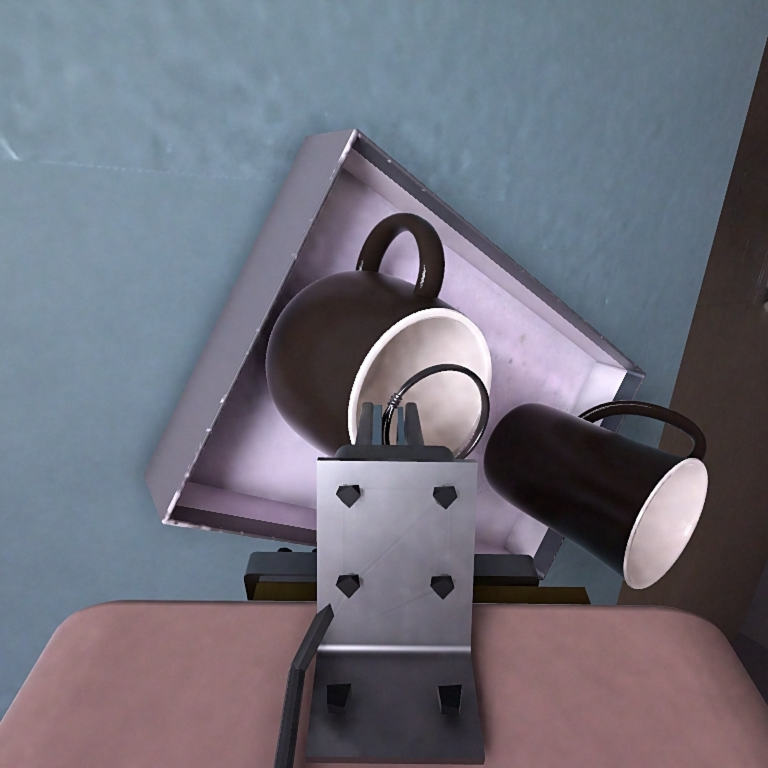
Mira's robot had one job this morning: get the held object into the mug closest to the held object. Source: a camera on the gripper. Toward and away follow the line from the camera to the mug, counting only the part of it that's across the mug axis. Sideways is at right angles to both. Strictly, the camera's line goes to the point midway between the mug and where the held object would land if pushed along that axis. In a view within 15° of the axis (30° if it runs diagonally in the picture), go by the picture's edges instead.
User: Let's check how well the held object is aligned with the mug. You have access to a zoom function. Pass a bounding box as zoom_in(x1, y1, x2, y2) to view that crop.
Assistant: zoom_in(180, 220, 540, 580)
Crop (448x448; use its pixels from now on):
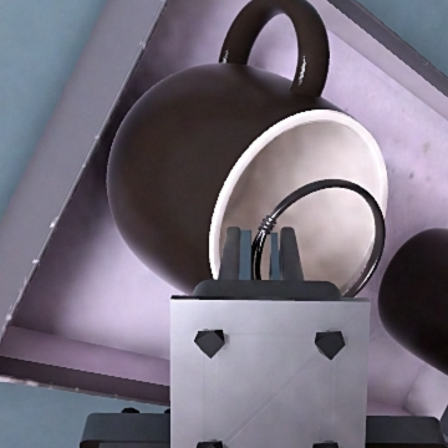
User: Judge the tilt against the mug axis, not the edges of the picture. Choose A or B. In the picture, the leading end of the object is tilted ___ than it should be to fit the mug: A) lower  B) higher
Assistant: B
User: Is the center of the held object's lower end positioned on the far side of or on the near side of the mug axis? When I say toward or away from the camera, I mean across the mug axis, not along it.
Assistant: Near side
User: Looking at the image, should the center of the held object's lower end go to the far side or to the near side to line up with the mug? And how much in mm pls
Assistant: Far side, 3 mm
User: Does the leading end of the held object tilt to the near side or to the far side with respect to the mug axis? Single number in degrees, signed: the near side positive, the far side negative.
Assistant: -6
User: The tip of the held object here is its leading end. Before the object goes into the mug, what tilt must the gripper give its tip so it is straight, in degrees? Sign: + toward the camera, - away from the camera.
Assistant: +6°
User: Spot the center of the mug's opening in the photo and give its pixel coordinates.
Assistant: [308, 223]
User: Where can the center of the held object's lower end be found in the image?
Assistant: [314, 250]
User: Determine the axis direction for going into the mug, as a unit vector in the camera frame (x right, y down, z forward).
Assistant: [-0.58, -0.30, 0.76]
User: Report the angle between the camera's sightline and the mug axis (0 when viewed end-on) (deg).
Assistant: 46°
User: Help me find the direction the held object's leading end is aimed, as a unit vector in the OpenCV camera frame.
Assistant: [-0.45, -0.37, 0.82]
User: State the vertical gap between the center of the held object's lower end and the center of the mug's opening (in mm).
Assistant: 10 mm
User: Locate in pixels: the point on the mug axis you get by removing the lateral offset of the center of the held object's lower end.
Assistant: [330, 234]
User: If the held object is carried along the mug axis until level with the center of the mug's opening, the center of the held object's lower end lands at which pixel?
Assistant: [292, 238]
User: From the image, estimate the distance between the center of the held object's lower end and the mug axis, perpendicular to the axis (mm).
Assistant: 7 mm
